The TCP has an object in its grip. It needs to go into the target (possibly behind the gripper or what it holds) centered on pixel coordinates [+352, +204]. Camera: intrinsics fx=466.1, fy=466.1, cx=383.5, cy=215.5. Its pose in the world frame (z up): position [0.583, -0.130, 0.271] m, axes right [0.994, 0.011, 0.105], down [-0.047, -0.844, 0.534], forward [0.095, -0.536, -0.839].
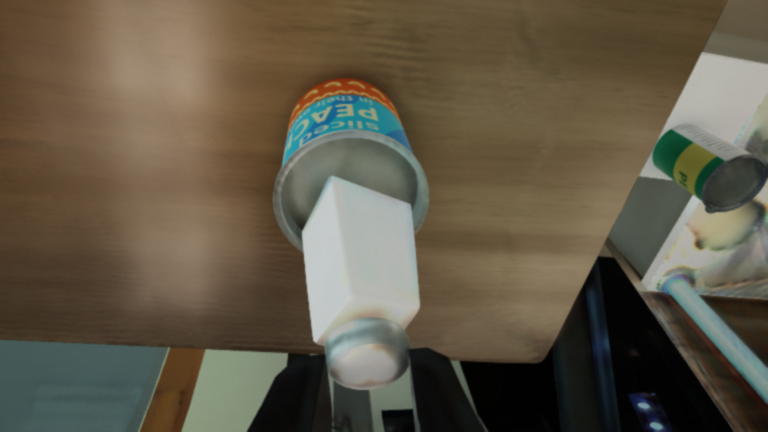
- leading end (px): (354, 218)
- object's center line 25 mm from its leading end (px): (359, 259)
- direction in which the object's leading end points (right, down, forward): [-0.12, -0.63, 0.77]
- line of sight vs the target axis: 31 degrees
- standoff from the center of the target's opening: 5.3 mm
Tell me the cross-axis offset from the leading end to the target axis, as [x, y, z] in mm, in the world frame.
[-0.6, 3.8, 0.0]
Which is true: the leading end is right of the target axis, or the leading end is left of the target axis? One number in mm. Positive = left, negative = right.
-0.3
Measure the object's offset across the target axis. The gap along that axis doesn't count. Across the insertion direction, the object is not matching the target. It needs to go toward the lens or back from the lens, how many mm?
Toward the lens, 3.8 mm.
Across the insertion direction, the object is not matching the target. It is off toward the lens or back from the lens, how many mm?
Back from the lens, 3.8 mm.
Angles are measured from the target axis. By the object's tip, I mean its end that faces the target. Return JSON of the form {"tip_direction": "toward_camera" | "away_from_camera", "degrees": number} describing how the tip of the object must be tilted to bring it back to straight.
{"tip_direction": "away_from_camera", "degrees": 7}
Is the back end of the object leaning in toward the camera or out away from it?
away
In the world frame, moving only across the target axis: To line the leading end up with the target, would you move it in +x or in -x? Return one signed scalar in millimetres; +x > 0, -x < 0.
-0.6
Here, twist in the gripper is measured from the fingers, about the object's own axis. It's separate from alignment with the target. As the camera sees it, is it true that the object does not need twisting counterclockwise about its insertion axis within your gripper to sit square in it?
No
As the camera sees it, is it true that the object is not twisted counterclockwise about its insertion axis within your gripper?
Yes
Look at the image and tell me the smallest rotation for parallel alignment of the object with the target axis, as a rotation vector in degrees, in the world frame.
[-7, -1, 0]
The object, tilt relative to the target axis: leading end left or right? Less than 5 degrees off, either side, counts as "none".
none
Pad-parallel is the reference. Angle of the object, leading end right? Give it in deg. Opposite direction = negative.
-4
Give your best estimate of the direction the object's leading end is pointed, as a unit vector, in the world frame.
[-0.02, 0.12, -0.99]
